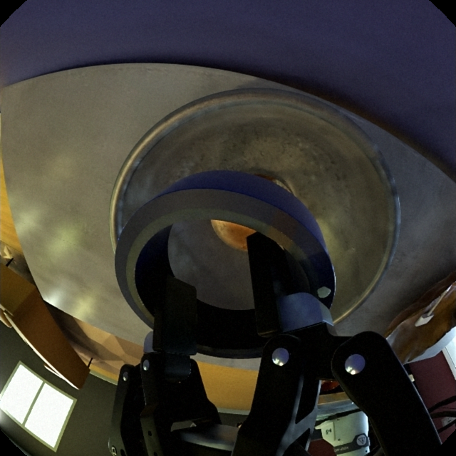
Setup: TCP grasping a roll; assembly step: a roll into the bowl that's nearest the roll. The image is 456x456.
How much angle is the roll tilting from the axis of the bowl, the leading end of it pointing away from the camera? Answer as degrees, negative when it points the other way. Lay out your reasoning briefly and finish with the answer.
If it were straight, the roll would be seen about 40° from end-on
It's seen about 39° from end-on
Its tail end leans 40 - 39 = 1° closer to the camera, so its leading end points farther from the camera
So: 1
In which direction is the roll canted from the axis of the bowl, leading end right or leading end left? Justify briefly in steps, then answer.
Leading end at x=228, y=269
20 mm back along its center line: x=221, y=297
If it were straight, that would be at x=224, y=299
The difference has a component of 3.0 px left
At about 2.36 px/mm, that's 3.0 / 2.36 = 1.3 mm
Its tail end leans asin(1.3 / 20) = 4° that way, so its leading end points right
So: right
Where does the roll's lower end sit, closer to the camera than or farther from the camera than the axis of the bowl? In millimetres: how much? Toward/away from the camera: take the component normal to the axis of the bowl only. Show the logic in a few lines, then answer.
Leading end at x=228, y=269, bowl at x=257, y=267
Gap along the axis ≈ 20.7 mm
Pushed straight in, it lands at x=231, y=246
Its miss has a component of 19.7 px closer to the camera
Scale that way ≈ 1.35 px/mm
Offset = 19.7 / 1.35 = 14.6 mm
So: closer, 14.6 mm
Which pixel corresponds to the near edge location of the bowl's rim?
x=264, y=98
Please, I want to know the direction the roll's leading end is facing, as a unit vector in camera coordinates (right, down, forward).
[0.15, -0.44, 0.88]
